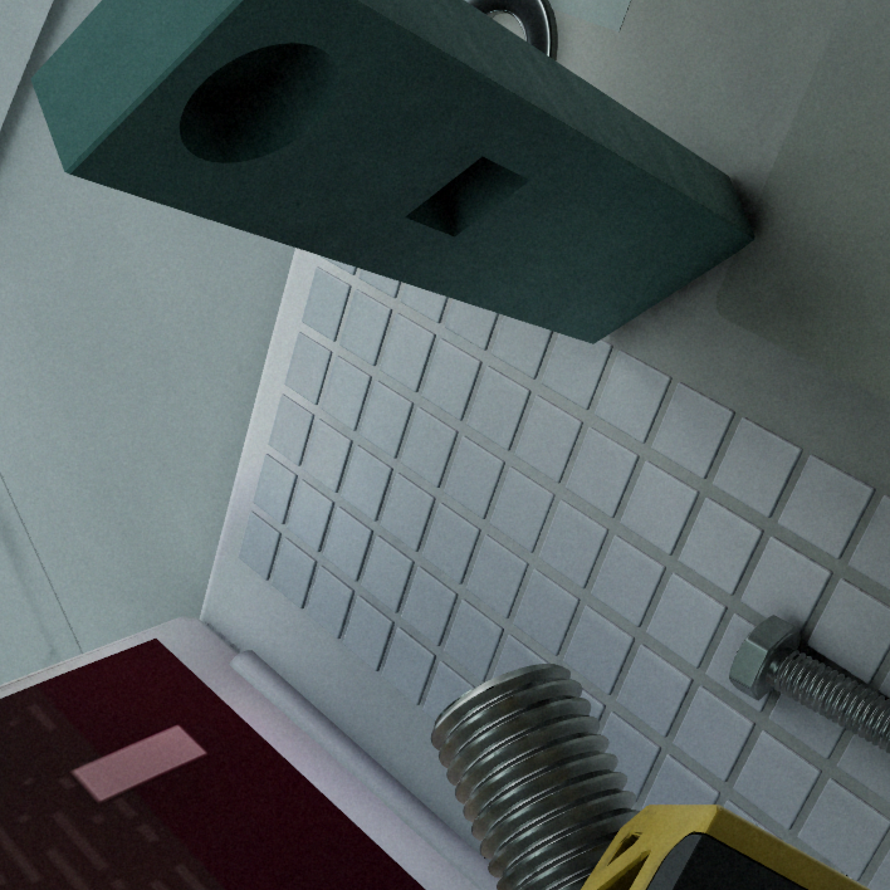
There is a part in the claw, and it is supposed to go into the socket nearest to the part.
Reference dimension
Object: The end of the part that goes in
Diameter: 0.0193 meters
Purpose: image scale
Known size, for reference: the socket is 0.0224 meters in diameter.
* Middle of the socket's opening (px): (259, 106)
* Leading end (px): (496, 699)
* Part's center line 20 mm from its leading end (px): (565, 845)
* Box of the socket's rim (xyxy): [179, 43, 338, 162]
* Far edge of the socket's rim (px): (277, 150)
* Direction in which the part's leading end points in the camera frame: [-0.35, -0.88, 0.32]
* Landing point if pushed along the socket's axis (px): (262, 103)
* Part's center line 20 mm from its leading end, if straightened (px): (556, 852)
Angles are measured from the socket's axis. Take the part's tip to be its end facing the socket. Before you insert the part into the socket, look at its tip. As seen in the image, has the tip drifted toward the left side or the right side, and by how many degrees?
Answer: The left side, 3 degrees
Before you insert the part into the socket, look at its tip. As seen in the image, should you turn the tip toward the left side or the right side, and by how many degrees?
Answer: The right side, 3 degrees
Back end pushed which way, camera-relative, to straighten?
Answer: Away from the camera.
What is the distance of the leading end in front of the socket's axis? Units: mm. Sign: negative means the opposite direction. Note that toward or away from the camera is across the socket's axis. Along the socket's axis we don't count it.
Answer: 0
